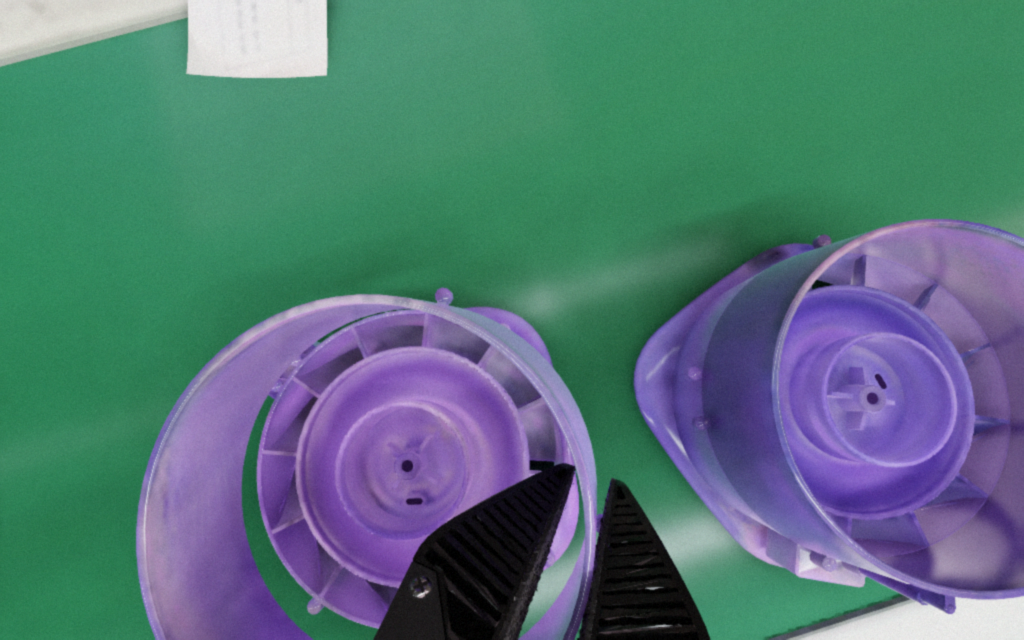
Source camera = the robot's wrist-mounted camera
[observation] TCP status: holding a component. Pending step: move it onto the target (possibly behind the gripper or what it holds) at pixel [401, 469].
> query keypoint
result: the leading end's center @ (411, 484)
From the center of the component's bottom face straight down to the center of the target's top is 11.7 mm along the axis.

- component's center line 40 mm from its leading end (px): (370, 517)
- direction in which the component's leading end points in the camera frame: [0.07, 0.10, 0.99]
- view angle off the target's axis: 15°
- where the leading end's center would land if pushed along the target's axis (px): (418, 478)
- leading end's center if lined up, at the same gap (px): (394, 474)
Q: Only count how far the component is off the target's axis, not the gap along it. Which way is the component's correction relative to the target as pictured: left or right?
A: Left
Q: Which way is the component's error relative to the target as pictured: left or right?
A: Right
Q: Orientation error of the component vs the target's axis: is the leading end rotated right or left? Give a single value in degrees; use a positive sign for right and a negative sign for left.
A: +4
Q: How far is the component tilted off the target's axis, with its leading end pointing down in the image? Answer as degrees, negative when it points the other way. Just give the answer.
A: -3
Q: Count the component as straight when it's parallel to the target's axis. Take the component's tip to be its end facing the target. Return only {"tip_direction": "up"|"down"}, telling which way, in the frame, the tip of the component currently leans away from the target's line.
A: {"tip_direction": "up"}
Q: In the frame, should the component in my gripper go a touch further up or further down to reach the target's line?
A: up
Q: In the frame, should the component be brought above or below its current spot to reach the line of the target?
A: Above
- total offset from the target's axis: 7 mm
